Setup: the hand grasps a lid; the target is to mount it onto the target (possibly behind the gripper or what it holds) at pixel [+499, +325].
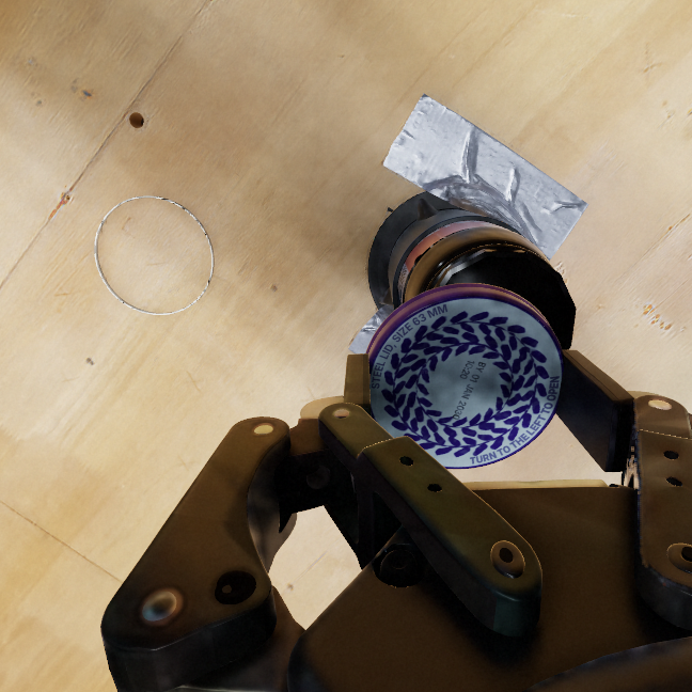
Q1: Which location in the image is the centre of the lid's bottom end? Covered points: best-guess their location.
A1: (460, 376)

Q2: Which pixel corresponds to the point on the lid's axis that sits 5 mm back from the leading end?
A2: (463, 383)

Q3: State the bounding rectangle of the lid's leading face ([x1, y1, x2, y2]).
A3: [362, 282, 559, 456]

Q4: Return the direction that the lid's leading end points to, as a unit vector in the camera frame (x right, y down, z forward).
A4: [-0.01, -0.36, 0.93]

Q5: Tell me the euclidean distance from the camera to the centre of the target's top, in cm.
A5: 19.8 cm

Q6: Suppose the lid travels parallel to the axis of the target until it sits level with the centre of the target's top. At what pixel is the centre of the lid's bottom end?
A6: (448, 348)

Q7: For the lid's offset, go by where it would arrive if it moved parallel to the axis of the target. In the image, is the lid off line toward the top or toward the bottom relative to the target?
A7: Toward the bottom

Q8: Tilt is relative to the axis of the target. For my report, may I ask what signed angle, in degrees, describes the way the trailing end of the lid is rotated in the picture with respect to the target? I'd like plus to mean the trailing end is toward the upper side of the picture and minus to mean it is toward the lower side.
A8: -7.1°

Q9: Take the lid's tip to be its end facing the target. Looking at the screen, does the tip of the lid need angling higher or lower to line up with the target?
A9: Lower

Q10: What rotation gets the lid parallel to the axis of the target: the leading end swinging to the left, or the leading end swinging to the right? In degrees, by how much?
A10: 2.3 degrees right
